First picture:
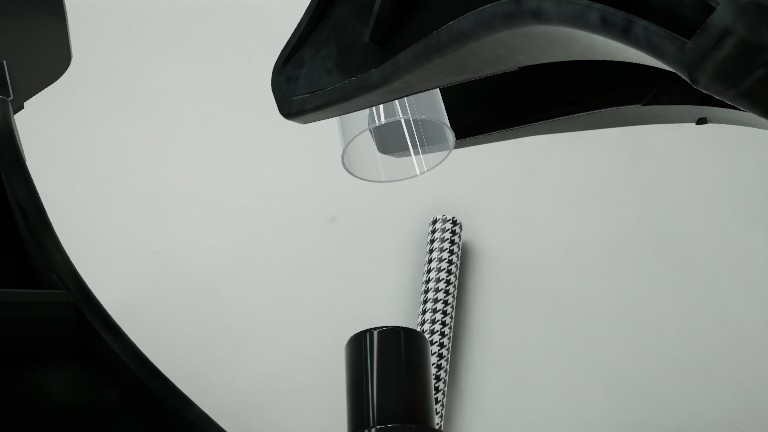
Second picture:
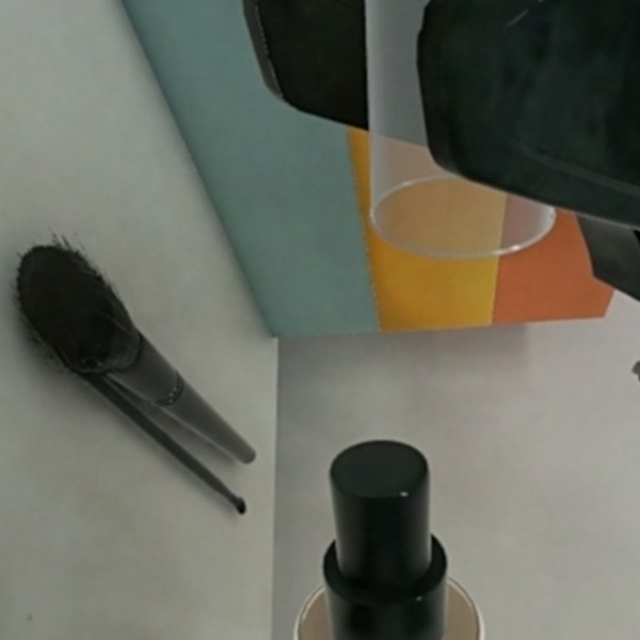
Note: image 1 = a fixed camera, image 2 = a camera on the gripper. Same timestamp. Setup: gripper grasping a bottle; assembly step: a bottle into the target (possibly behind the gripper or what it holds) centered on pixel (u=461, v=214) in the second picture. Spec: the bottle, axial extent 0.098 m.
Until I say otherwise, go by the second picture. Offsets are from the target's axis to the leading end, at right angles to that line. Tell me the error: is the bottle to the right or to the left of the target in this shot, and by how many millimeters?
To the left, 11 millimeters
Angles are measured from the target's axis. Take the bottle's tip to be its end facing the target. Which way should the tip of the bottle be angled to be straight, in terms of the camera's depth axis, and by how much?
Toward the camera, 8°
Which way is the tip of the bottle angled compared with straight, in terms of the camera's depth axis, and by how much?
Away from the camera, 8°
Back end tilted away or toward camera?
toward
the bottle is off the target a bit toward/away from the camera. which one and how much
toward, 9 mm
